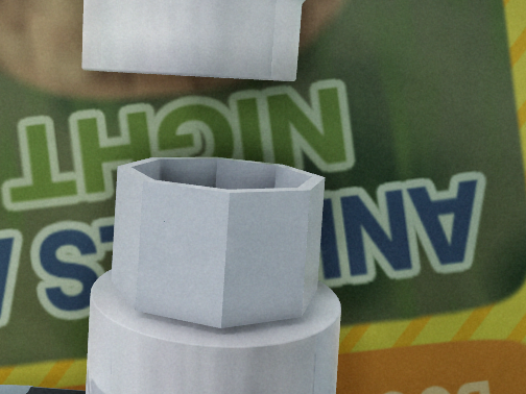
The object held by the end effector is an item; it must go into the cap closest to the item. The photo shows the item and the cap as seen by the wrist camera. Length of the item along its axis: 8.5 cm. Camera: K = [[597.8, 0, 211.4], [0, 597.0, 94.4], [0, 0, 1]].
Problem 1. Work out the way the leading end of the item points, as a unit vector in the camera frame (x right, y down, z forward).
[0.06, -1.00, -0.03]
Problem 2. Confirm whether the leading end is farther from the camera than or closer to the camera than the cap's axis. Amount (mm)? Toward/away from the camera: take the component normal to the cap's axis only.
Unclear from this view: probably between 25.0 mm closer and 4.0 mm closer. I'd look again from closer, or from another side.
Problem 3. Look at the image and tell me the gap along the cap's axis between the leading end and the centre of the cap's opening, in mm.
10.8 mm
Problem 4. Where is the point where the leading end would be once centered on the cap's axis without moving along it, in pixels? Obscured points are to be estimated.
(185, 154)
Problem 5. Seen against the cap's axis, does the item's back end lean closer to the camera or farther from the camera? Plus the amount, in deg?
0 deg
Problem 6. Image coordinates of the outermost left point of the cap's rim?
(96, 70)
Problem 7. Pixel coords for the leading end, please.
(222, 171)
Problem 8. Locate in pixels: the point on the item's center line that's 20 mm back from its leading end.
(212, 341)
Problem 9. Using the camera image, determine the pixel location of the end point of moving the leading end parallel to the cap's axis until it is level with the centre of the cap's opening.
(227, 77)
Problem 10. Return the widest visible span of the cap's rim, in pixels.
186 px
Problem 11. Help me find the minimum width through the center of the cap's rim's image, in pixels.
0 px
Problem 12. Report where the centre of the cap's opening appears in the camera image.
(189, 75)
